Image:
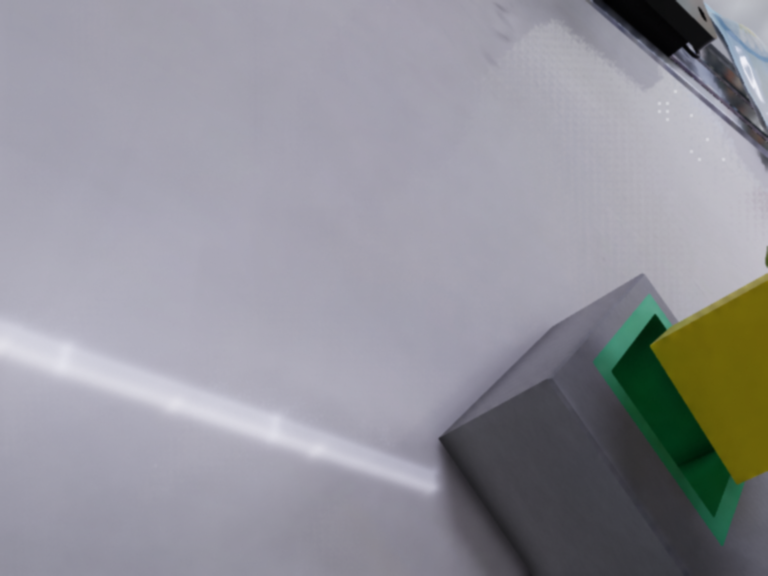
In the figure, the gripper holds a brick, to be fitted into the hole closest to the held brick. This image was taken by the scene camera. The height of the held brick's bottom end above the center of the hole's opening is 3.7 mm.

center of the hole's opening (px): (682, 407)
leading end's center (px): (700, 399)
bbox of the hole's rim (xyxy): [610, 313, 744, 518]
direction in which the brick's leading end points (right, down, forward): [-0.75, 0.51, 0.41]
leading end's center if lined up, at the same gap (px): (696, 400)
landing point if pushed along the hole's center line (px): (685, 405)
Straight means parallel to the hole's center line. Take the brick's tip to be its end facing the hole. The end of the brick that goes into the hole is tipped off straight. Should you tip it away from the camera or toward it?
away
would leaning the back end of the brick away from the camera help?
no
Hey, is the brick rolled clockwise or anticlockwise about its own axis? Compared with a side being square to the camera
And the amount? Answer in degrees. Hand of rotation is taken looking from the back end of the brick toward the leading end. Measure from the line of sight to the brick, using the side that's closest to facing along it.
anticlockwise, 7°
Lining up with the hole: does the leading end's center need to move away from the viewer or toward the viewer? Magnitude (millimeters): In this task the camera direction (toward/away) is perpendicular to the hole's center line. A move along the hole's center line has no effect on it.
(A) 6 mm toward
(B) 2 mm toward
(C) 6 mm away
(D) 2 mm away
B
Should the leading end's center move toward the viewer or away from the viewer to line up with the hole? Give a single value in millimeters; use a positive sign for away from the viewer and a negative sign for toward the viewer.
-2
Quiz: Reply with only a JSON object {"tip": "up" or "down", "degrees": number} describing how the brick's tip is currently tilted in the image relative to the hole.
{"tip": "down", "degrees": 2}
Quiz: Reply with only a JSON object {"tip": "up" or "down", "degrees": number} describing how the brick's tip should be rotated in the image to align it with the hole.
{"tip": "up", "degrees": 2}
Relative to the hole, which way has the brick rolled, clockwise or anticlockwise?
clockwise
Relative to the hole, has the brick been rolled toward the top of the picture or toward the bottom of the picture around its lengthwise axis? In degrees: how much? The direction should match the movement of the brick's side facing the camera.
up, 8°
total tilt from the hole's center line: 12°
